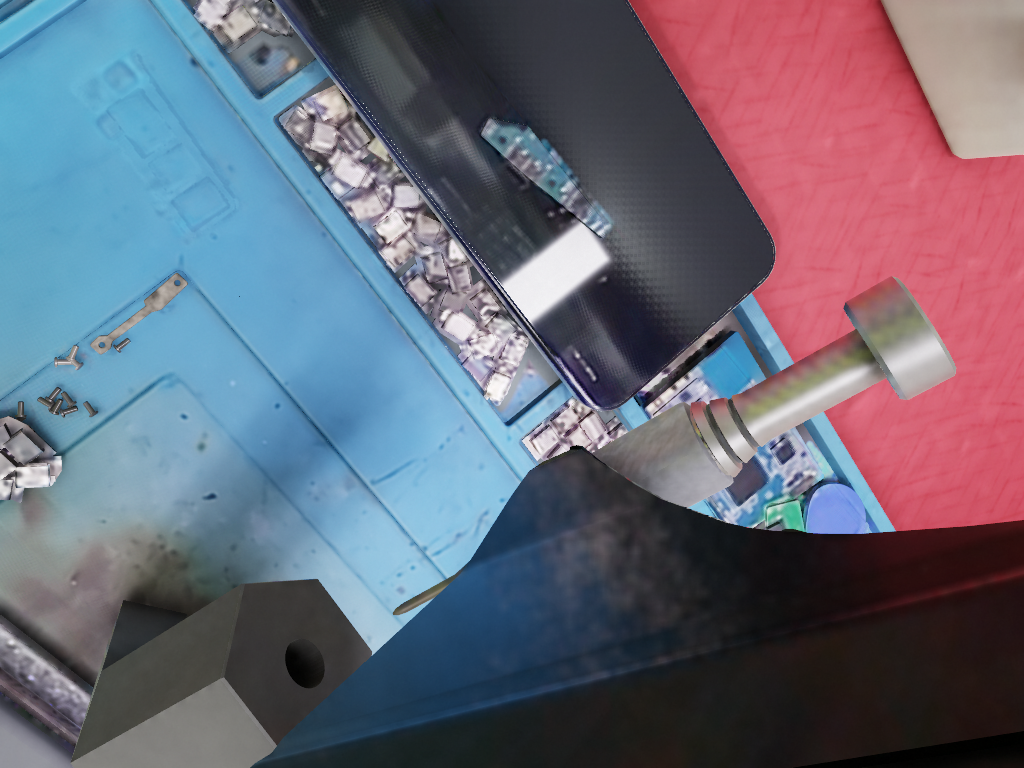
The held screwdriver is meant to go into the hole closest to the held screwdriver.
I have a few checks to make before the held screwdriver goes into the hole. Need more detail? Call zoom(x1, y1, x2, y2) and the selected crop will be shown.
zoom(260, 488, 540, 768)
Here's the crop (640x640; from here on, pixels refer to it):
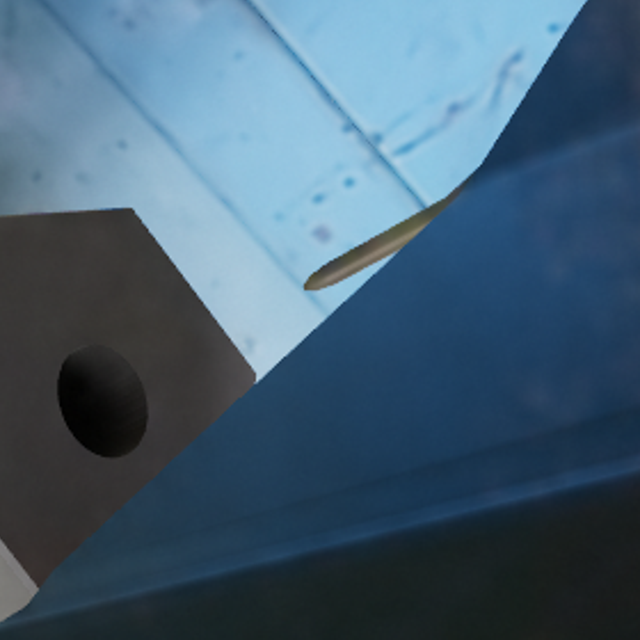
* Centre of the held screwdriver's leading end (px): (305, 287)
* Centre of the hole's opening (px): (103, 400)
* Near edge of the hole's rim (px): (64, 421)
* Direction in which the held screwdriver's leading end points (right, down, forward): [-0.80, 0.50, 0.33]
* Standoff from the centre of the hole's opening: 21 mm
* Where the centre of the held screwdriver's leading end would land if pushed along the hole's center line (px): (137, 378)
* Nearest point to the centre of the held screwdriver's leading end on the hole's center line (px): (274, 308)

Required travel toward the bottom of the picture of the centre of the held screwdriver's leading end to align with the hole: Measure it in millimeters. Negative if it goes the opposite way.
0

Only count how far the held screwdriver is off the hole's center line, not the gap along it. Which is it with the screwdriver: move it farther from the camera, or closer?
Move it closer to the camera, 5 mm.

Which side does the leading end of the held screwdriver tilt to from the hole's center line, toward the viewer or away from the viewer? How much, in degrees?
Toward, 5°

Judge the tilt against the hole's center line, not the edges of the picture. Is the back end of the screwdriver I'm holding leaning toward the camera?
No.
